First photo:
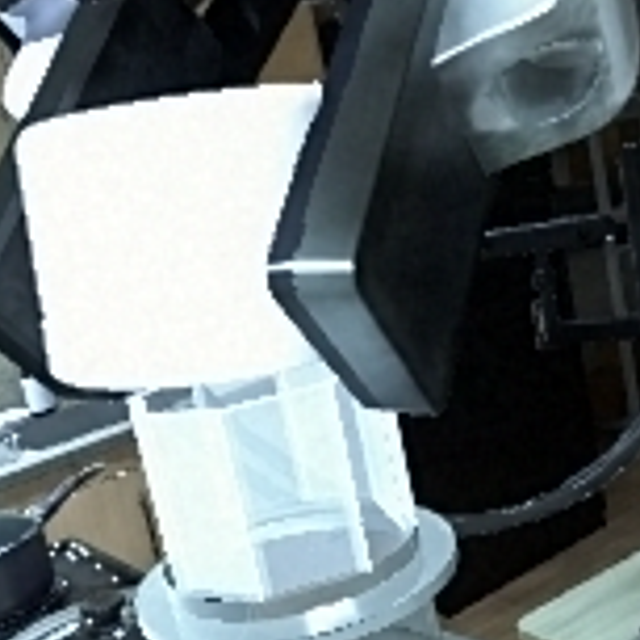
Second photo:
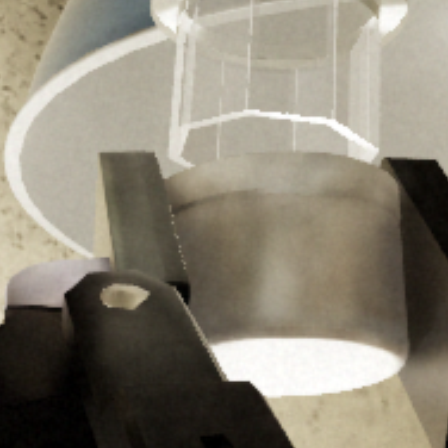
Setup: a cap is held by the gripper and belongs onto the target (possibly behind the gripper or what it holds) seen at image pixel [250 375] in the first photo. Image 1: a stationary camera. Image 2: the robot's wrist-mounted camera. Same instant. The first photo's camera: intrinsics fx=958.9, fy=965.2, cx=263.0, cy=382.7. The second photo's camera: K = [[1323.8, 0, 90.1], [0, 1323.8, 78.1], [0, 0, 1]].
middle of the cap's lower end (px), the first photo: (223, 345)
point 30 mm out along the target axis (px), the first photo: (176, 65)
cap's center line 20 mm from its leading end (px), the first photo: (193, 125)
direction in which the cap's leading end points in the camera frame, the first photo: [0.12, 0.97, 0.23]
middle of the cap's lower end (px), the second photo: (271, 199)
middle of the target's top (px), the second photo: (270, 154)
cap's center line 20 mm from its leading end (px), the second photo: (281, 356)
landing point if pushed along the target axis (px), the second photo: (272, 168)
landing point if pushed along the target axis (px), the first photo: (233, 388)

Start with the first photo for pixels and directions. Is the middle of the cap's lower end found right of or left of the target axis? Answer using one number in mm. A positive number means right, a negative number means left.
-2

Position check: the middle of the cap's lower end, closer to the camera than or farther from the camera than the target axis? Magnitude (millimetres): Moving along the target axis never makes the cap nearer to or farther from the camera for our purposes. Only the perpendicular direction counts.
closer, 4 mm

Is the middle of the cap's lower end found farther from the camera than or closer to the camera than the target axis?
closer

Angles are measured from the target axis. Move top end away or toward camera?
away

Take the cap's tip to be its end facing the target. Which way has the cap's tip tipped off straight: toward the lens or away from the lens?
Away from the lens, by 2°.

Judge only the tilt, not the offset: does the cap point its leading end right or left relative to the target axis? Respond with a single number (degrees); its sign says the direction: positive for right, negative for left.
-6

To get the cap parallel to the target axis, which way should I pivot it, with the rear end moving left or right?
left
